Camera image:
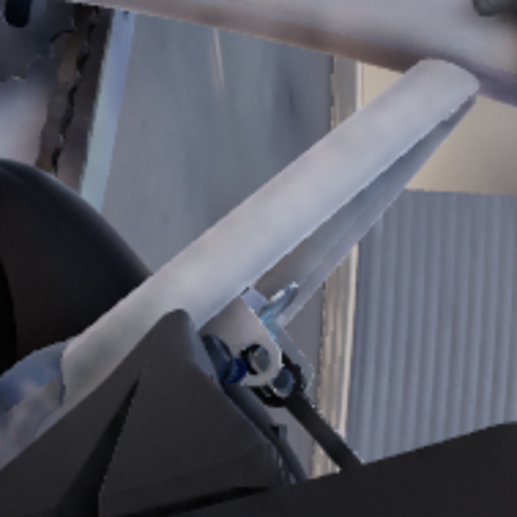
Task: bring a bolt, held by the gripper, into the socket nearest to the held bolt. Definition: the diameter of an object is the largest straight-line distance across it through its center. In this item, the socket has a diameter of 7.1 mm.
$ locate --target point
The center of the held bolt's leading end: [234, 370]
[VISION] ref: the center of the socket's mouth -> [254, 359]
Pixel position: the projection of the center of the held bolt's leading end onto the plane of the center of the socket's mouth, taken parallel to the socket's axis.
[237, 370]
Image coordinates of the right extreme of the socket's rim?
[269, 359]
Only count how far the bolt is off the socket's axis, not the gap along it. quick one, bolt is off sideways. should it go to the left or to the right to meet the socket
to the right
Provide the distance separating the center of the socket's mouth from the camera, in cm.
18.8 cm
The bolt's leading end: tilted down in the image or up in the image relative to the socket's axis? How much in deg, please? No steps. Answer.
down, 3 degrees
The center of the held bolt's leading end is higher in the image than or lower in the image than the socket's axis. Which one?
lower
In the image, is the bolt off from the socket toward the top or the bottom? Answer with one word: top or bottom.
bottom
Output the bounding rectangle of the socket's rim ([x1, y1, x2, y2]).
[238, 343, 269, 375]
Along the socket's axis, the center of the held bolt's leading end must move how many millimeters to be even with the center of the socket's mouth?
Can't tell exactly when looking along the axis: probably 0 to 20 mm. A side view would help.
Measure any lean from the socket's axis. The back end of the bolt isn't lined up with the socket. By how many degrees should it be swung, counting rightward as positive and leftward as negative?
+10°
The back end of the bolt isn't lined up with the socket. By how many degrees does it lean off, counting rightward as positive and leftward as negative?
-10°
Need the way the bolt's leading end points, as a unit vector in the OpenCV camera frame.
[0.45, 0.12, 0.89]
